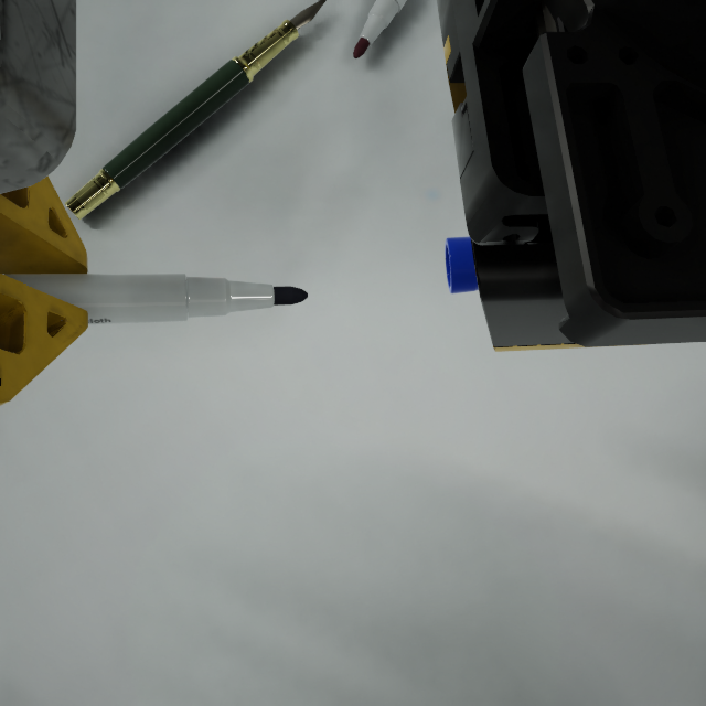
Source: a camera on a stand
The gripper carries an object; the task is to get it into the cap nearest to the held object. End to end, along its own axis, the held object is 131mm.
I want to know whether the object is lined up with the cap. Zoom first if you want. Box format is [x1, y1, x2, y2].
[100, 110, 480, 490]
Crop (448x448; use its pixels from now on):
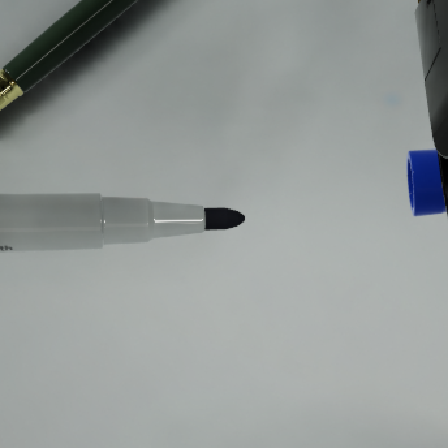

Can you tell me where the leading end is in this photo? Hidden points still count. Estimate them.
(244, 218)

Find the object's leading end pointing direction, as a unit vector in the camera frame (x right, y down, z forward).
[0.97, -0.04, 0.22]

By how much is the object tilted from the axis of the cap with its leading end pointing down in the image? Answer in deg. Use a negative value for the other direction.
4

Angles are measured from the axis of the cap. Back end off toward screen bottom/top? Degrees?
Toward screen top, 4°

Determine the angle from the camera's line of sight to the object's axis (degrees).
80°

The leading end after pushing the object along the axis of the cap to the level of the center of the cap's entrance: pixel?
(413, 202)

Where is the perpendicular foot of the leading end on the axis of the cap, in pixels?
(244, 199)

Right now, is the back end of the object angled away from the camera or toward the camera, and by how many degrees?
Toward the camera, 15 degrees

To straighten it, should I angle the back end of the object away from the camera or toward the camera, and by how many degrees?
Away from the camera, 15 degrees

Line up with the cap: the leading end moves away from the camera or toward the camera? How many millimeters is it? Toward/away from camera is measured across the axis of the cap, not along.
Unclear from this view: probably between 8.0 mm toward and 6.0 mm away. I'd look again from closer, or from another side.

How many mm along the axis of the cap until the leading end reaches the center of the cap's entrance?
35.1 mm

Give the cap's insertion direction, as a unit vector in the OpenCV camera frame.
[0.99, -0.09, -0.05]

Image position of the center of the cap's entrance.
(410, 184)

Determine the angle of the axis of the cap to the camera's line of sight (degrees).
85°

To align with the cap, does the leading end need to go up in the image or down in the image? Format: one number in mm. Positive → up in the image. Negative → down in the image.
3.8
